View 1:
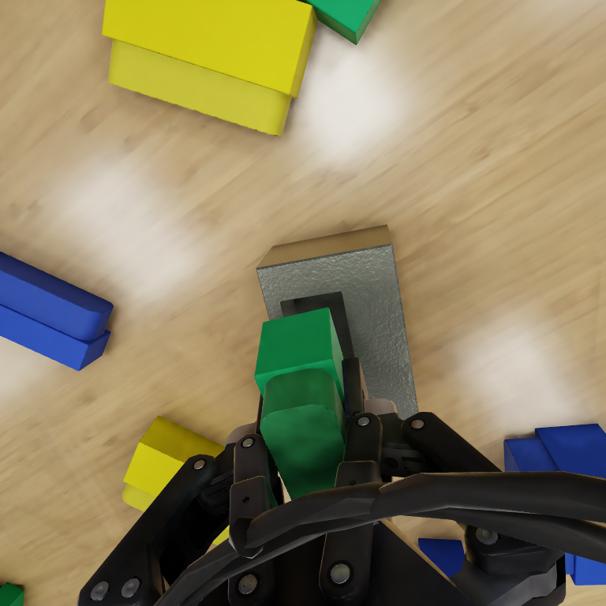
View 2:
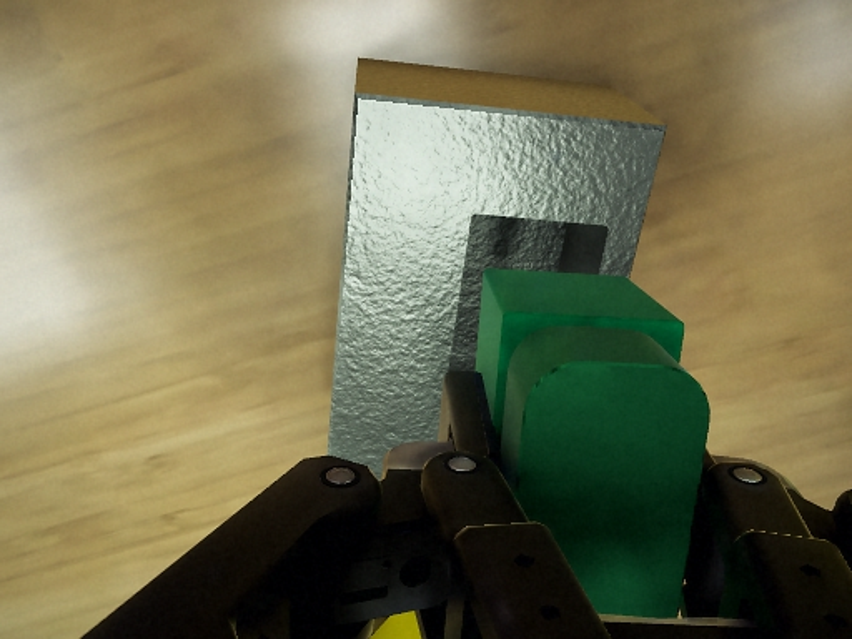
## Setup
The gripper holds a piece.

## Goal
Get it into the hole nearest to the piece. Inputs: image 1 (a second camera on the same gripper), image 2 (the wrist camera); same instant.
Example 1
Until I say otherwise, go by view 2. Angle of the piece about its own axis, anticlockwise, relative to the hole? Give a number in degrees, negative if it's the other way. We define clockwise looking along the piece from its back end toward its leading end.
3
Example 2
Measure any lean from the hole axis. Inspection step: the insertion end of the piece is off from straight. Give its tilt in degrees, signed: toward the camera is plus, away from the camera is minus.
-12°
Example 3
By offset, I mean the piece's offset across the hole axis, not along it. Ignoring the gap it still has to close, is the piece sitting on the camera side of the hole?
No
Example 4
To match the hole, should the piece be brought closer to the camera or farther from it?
Closer
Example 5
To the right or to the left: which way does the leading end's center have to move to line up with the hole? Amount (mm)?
0.0 mm
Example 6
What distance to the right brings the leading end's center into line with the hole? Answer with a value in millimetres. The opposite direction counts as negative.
0.0
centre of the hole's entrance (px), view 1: (322, 352)
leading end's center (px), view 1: (313, 368)
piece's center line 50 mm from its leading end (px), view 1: (313, 448)
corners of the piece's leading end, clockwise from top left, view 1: (261, 322), (328, 306), (358, 408), (299, 420)
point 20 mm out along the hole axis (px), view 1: (319, 370)
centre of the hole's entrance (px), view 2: (518, 342)
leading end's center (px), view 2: (541, 410)
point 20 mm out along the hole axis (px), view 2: (532, 383)
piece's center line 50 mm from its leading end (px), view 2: (589, 520)
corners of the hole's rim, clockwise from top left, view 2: (471, 213), (609, 225), (557, 452), (437, 445)
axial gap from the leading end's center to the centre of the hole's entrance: 24.4 mm
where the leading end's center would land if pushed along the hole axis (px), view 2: (523, 357)
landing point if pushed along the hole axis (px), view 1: (317, 346)
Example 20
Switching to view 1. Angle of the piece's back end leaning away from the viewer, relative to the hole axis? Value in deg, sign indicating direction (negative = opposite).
9
